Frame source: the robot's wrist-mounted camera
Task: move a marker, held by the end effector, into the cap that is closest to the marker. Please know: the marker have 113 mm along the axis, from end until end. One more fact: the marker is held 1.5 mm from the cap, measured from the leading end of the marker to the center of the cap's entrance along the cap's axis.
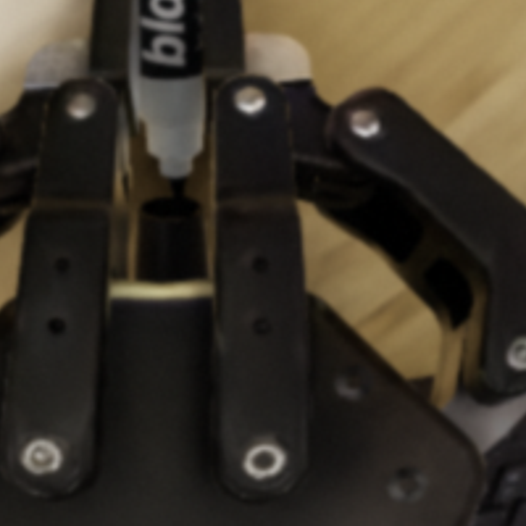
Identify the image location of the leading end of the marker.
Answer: [177, 198]

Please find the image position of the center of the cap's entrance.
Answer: [170, 207]

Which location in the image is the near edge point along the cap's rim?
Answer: [170, 218]

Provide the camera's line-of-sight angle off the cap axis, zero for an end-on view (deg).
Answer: 67

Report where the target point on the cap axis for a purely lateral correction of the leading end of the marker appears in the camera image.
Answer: [170, 201]

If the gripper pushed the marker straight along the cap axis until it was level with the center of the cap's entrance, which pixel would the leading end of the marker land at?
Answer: [177, 204]

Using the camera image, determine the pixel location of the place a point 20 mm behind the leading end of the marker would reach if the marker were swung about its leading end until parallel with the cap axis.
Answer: [175, 117]

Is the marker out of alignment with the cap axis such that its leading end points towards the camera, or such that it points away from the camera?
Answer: away

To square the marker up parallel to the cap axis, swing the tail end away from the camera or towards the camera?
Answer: away

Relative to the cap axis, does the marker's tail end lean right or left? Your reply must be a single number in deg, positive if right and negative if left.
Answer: -1

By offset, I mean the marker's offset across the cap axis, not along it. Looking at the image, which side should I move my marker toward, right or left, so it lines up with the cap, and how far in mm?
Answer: Left, 2 mm

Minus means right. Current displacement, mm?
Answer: -2 mm
